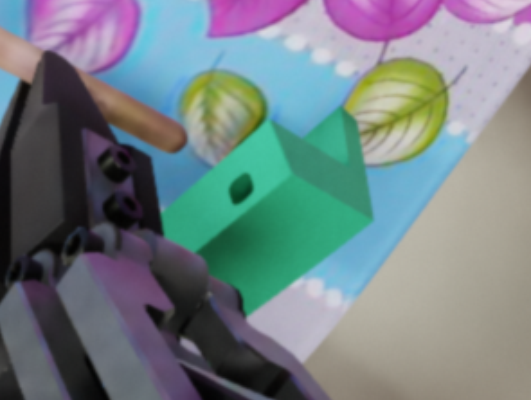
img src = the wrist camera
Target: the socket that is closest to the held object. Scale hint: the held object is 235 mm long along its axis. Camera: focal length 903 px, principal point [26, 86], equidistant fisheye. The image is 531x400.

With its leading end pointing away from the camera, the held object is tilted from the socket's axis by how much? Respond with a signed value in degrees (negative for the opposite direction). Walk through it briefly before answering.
If it were straight, the held object would be seen about 52° from end-on
It's seen about 54° from end-on
Its back end leans 54 - 52 = 2° farther from the camera, so its leading end points closer to the camera
Final answer: -2
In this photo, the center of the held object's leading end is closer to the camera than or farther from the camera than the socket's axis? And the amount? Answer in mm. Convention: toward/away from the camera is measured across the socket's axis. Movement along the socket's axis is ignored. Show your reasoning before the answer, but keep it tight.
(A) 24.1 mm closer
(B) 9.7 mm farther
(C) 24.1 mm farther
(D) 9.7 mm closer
Leading end at [182, 142], socket at [241, 188]
Gap along the axis ≈ 30.8 mm
Pushed straight in, it lands at [270, 190]
Its miss has a component of 26.8 px closer to the camera
Scale that way ≈ 2.76 px/mm
Offset = 26.8 / 2.76 = 9.7 mm
Final answer: D
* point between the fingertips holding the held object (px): [53, 63]
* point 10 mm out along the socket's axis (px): [214, 174]
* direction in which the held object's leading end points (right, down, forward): [0.80, 0.41, 0.44]
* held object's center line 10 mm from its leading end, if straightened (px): [149, 125]
